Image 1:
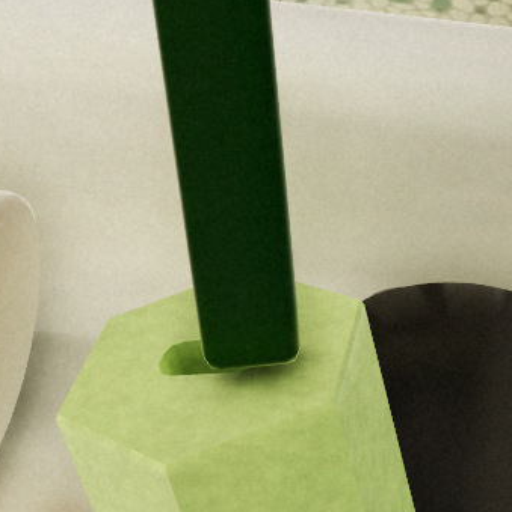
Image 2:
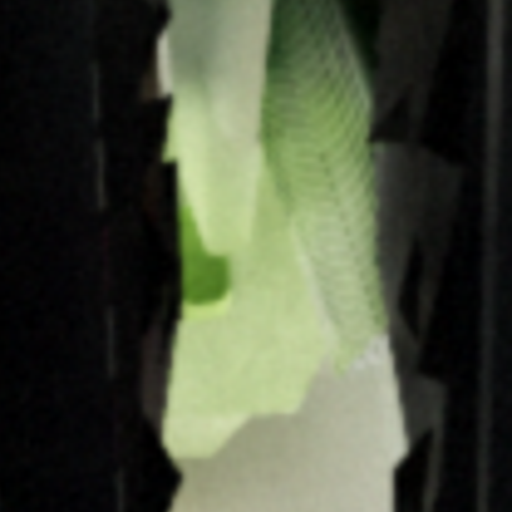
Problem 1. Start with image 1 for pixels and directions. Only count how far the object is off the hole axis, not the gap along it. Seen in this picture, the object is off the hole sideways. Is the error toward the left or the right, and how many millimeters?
Toward the right, 4 mm
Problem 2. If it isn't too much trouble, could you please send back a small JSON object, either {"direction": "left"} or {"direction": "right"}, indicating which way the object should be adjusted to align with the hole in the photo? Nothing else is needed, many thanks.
{"direction": "left"}
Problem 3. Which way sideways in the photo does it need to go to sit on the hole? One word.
left
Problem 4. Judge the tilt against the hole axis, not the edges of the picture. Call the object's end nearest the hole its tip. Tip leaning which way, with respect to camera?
Away from the camera.
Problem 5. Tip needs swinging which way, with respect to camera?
Toward the camera.
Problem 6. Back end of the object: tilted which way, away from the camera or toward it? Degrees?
Toward the camera, 5°
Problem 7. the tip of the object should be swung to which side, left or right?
right
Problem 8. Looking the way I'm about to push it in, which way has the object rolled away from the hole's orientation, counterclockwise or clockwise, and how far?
Counterclockwise, 15°.
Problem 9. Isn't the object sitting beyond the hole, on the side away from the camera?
No
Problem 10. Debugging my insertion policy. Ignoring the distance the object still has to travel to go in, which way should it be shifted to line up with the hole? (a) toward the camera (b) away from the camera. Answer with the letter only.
b
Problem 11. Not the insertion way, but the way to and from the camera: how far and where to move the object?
4 mm farther from the camera
